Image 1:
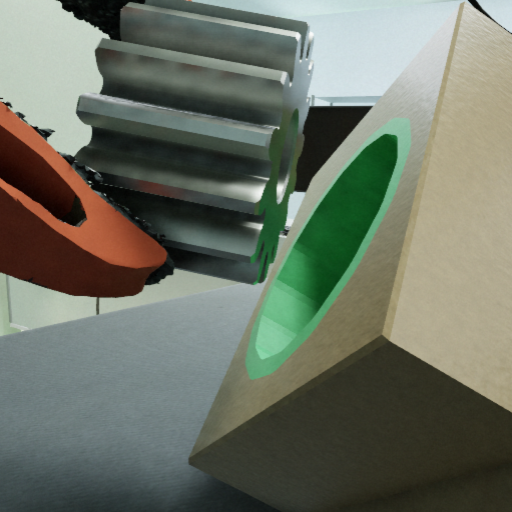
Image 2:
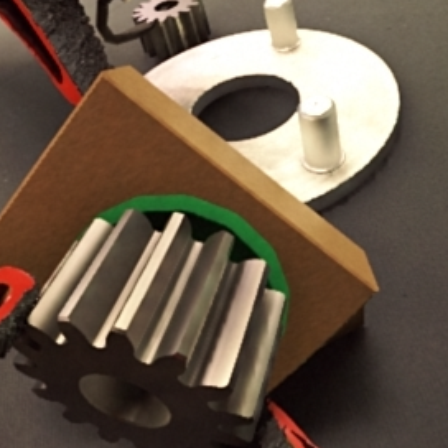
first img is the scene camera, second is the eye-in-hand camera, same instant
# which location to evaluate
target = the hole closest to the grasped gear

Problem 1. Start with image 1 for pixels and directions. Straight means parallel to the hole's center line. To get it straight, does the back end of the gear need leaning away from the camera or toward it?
Toward the camera
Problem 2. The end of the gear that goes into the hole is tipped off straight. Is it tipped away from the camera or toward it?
toward
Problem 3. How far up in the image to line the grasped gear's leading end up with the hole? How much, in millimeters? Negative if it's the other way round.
-8.9
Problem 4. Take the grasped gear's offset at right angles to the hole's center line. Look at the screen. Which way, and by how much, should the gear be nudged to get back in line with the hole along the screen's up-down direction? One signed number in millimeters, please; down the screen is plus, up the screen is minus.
+8.9 mm
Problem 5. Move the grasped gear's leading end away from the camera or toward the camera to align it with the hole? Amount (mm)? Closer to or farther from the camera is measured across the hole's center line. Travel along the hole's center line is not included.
Away, 4.8 mm
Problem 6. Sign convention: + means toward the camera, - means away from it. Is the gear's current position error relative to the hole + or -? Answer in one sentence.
The error is +.
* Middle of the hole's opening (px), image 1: [323, 240]
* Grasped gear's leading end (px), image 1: [288, 156]
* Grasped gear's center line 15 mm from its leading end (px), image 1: [198, 138]
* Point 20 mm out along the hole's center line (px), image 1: [223, 179]
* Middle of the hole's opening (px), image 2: [171, 303]
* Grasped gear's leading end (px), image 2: [175, 293]
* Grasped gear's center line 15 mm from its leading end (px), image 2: [146, 354]
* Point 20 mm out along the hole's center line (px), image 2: [151, 351]
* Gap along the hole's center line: 13.3 mm
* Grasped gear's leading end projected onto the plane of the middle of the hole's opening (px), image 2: [186, 265]
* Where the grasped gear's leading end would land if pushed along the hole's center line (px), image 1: [355, 198]
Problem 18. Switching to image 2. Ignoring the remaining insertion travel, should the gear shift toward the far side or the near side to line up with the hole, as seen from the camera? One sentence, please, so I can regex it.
It should shift toward the far side.
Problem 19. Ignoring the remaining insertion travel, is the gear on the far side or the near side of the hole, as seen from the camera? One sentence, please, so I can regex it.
It is on the near side.
